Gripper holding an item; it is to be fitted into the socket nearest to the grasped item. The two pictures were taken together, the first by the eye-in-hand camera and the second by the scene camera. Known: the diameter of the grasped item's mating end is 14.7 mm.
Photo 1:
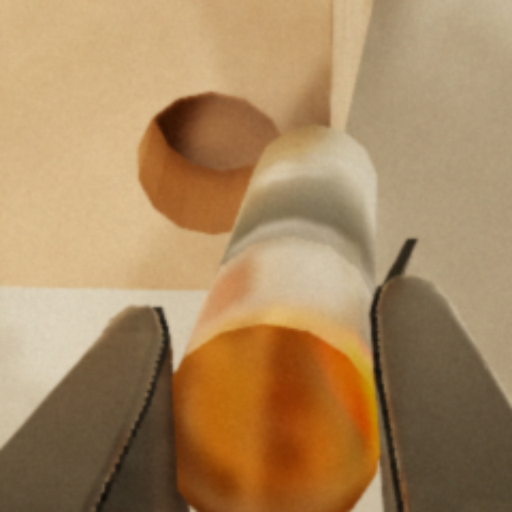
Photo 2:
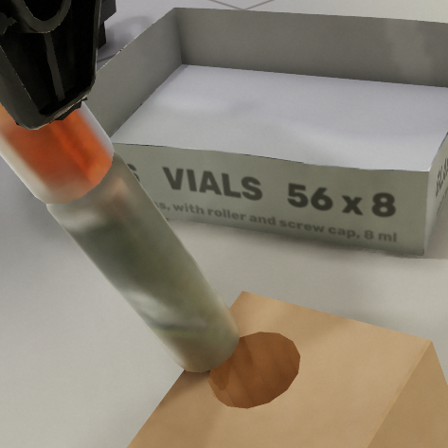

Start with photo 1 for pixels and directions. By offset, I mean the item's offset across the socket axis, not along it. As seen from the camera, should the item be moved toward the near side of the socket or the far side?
near
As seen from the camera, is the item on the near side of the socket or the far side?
far
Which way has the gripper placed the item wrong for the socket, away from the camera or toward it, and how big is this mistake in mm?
Away from the camera, 1.1 mm.
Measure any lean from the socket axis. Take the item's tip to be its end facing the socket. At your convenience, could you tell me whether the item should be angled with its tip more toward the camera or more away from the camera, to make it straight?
Toward
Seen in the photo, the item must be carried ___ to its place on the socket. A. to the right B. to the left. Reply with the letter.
B
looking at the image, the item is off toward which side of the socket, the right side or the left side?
the right side
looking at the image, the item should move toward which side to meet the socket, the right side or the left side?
the left side
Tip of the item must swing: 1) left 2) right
1
